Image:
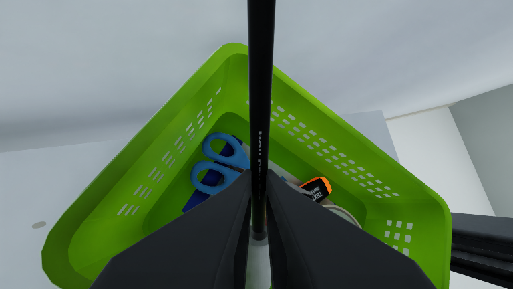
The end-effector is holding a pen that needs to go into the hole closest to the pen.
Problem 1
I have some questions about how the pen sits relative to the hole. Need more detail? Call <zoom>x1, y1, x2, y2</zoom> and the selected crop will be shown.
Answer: <zoom>210, 160, 310, 260</zoom>
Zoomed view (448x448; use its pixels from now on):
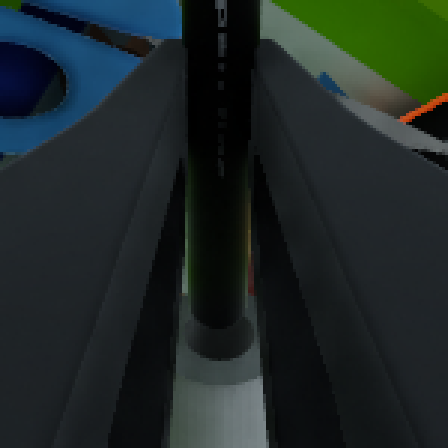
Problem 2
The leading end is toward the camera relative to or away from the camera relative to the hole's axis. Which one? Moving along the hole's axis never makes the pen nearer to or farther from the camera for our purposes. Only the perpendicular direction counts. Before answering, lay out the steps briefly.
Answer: Leading end at (217, 302), hole at (219, 333)
Gap along the axis ≈ 3.9 mm
Pushed straight in, it lands at (216, 323)
Its miss has a component of 9.5 px away from the camera
Scale that way ≈ 4.73 px/mm
Offset = 9.5 / 4.73 = 2.0 mm
Final answer: Away
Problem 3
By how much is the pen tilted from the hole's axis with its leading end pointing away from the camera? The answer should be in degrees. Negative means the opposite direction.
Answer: 17
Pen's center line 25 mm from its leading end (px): (218, 198)
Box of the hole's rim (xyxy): [183, 307, 254, 361]
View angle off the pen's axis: 32°
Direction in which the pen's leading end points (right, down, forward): [0.00, 0.84, 0.54]
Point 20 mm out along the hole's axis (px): (223, 222)
